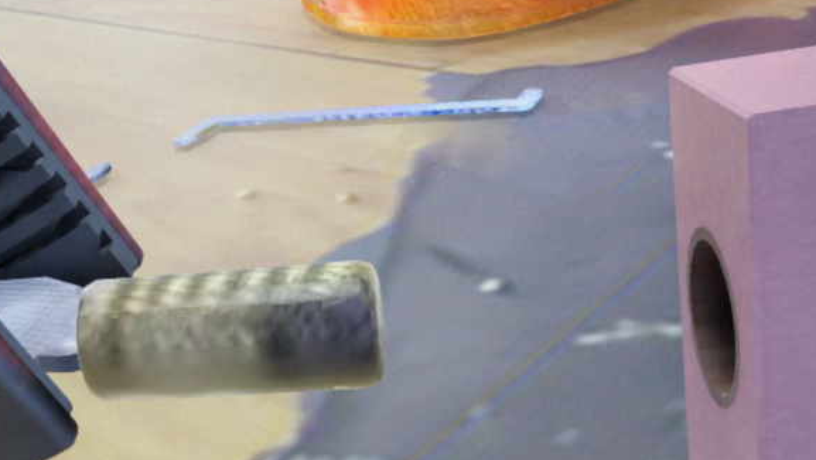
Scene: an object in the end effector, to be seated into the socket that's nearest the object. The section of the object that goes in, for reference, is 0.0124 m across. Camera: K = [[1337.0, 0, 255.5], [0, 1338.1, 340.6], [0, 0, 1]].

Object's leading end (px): (381, 323)
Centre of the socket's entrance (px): (711, 317)
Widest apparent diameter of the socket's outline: 157 px
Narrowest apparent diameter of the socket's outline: 40 px
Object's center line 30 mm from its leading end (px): (84, 341)
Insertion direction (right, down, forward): [0.99, -0.14, -0.08]
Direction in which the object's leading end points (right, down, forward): [0.98, -0.06, -0.18]
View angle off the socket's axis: 76°
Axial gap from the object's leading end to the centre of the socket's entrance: 33.6 mm
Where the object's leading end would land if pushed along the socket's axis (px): (733, 274)

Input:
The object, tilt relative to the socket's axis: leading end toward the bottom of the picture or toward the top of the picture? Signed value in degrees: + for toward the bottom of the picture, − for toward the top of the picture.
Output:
4

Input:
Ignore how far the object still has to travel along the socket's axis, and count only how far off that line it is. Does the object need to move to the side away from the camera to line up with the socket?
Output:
Yes

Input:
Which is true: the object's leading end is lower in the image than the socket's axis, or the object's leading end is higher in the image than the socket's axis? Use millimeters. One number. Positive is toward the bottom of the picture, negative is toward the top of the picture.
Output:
-4.0

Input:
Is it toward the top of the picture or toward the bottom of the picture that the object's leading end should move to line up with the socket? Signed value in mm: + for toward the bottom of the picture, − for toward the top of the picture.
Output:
4.0

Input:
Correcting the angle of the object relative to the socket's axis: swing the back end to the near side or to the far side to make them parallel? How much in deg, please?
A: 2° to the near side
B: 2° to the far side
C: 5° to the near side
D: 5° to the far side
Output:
C

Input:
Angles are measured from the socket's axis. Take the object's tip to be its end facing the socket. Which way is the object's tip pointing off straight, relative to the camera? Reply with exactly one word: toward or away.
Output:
toward
